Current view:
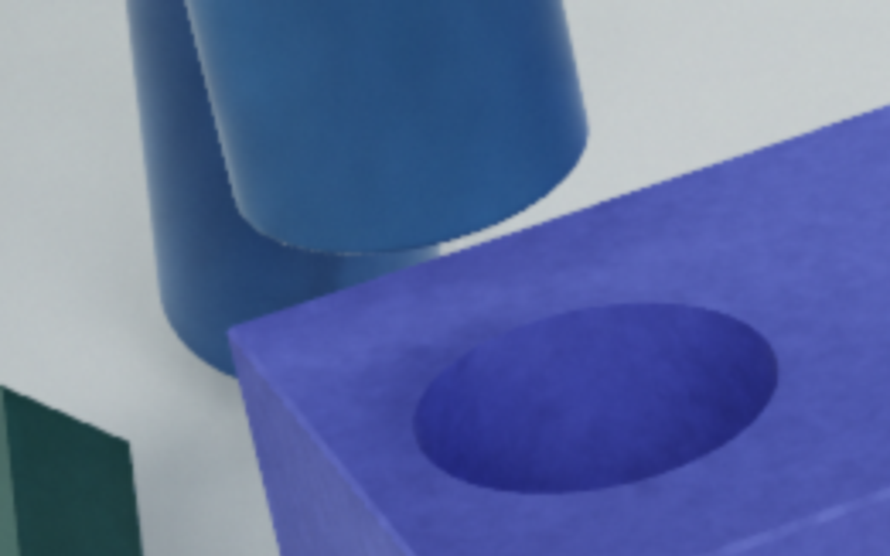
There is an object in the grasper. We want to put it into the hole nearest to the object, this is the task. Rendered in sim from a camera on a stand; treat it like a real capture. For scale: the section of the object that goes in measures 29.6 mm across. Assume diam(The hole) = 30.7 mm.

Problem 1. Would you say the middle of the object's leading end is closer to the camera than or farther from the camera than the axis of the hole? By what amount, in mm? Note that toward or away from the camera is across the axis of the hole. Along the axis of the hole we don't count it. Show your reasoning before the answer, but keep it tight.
Leading end at (413, 165), hole at (595, 395)
Gap along the axis ≈ 20.4 mm
Pushed straight in, it lands at (459, 380)
Its miss has a component of 42.1 px farther from the camera
Scale that way ≈ 5.81 px/mm
Offset = 42.1 / 5.81 = 7.2 mm
So: farther, 7.2 mm
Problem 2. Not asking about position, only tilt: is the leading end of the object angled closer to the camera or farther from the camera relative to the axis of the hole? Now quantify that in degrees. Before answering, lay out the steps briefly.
If it were straight, the object would be seen about 64° from end-on
It's seen about 62° from end-on
Its back end leans 64 - 62 = 2° closer to the camera, so its leading end points farther from the camera
So: farther, 2°
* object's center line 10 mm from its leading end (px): (388, 57)
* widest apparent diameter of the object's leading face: 361 px
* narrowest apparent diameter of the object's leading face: 169 px
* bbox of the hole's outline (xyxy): [414, 302, 778, 493]
